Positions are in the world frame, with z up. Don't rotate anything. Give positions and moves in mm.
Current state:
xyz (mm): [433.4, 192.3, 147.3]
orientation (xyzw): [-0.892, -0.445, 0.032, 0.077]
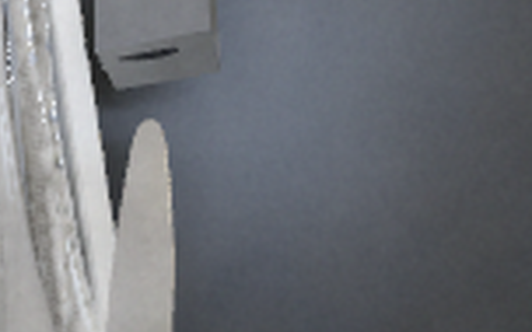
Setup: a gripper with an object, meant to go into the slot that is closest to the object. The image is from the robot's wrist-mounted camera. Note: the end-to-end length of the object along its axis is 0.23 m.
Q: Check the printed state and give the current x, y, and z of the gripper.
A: [433.4, 192.3, 147.3]
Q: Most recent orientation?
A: [-0.892, -0.445, 0.032, 0.077]
